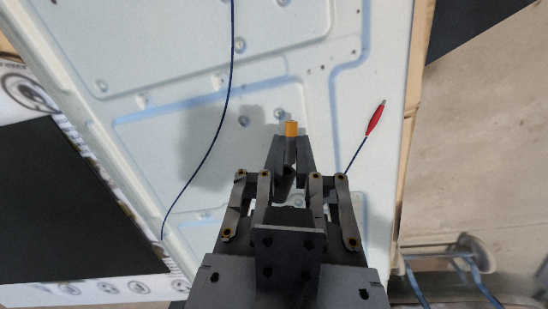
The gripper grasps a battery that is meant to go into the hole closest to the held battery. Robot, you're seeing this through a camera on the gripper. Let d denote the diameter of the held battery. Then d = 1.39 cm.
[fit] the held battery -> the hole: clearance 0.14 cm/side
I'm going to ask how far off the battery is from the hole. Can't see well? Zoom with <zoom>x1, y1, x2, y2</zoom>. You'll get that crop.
<zoom>240, 110, 340, 210</zoom>
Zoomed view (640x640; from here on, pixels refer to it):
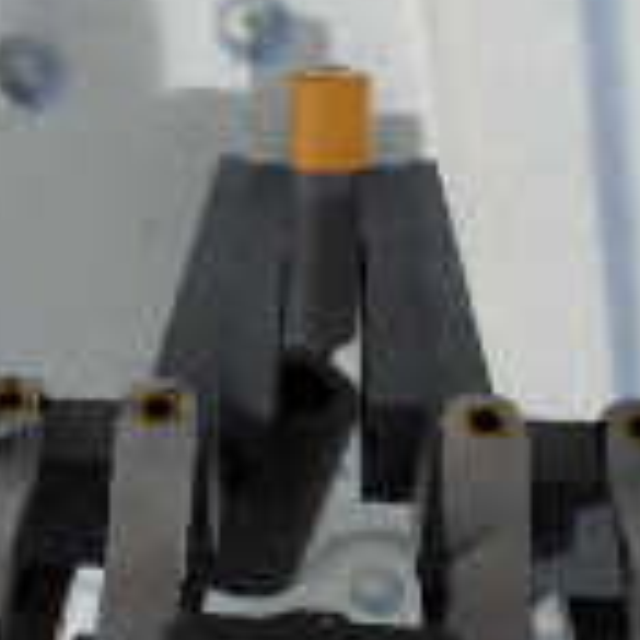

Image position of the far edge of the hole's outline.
(299, 361)

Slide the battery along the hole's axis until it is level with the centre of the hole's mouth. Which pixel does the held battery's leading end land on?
(313, 359)

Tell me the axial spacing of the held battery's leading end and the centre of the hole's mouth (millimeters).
4.6

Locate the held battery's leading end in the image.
(320, 339)

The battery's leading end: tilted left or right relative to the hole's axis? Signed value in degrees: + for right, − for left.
16

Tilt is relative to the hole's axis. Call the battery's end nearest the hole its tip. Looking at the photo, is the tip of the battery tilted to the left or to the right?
To the right.

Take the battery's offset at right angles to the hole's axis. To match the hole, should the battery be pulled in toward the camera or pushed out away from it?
Pulled in

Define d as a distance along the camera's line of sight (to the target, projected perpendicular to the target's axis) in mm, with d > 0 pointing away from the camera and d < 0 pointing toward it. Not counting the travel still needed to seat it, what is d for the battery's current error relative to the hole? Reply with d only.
10.9

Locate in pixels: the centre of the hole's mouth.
(291, 382)

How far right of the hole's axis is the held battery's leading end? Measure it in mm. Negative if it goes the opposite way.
2.3

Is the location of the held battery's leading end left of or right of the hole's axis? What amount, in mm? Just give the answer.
2.3 mm right
